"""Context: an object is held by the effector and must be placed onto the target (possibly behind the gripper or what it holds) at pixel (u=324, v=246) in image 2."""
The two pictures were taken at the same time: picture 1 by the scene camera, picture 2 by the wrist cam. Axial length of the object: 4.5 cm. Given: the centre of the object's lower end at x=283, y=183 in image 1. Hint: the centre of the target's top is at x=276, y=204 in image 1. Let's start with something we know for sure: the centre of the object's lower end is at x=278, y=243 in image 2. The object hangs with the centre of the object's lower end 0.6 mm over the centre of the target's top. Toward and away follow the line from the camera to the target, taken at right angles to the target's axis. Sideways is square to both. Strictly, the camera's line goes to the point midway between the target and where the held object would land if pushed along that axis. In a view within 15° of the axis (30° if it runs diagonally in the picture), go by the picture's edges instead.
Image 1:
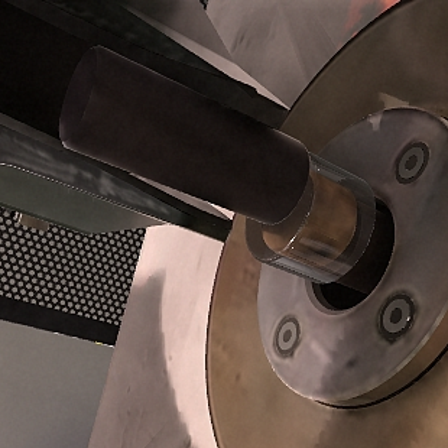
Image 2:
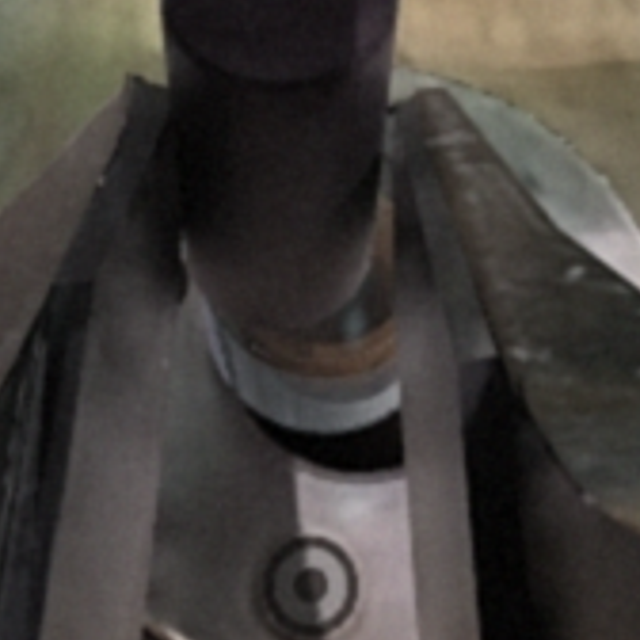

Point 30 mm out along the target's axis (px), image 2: x=324, y=90
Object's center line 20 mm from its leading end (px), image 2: x=278, y=144
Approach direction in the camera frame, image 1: [0.81, 0.23, 0.54]
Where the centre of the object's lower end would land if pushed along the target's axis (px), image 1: x=285, y=184
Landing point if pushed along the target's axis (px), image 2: x=278, y=245
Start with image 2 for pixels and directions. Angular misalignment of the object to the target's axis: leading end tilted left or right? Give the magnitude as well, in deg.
1.3 degrees left
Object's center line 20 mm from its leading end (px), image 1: x=200, y=148
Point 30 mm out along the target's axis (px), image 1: x=149, y=148
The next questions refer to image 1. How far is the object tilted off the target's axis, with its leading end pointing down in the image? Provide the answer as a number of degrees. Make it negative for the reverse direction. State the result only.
-1.3
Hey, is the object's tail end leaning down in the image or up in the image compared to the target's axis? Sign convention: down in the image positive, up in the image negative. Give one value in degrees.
1.3
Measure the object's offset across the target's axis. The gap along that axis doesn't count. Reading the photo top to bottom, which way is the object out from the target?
Toward the top
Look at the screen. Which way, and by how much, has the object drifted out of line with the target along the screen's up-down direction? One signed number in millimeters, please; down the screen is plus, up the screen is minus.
-4.4 mm
